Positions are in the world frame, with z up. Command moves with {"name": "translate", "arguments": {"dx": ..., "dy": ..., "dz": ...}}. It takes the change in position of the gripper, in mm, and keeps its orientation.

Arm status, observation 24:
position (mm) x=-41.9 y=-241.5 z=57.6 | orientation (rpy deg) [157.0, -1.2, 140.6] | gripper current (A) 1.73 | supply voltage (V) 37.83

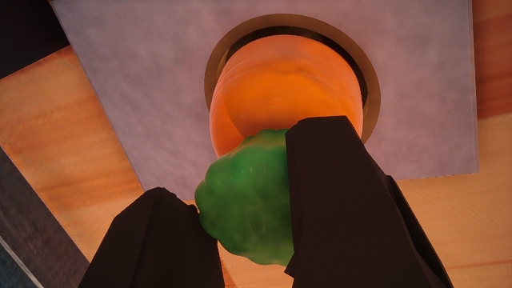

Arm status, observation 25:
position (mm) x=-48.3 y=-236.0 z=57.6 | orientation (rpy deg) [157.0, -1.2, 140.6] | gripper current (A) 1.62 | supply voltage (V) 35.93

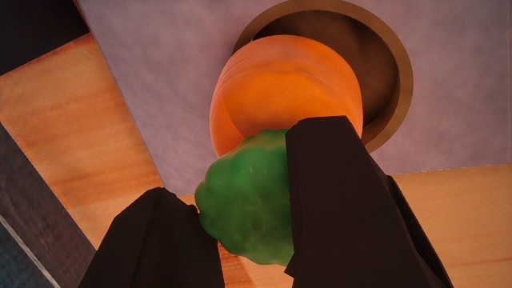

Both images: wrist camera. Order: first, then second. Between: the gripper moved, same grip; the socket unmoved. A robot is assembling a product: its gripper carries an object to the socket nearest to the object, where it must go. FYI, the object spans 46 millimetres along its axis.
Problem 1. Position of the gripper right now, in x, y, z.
x=-48.3 y=-236.0 z=57.6
